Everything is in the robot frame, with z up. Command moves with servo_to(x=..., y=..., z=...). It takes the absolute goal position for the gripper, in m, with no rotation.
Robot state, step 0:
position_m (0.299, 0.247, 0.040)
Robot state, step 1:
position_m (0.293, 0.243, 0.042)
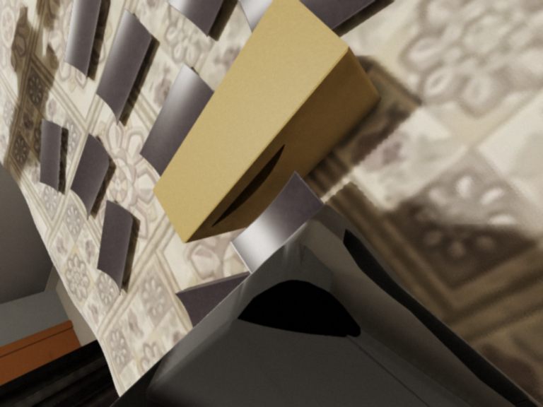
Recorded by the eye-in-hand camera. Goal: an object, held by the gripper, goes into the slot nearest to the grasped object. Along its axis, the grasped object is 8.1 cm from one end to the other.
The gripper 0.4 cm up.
servo_to(x=0.293, y=0.243, z=0.046)
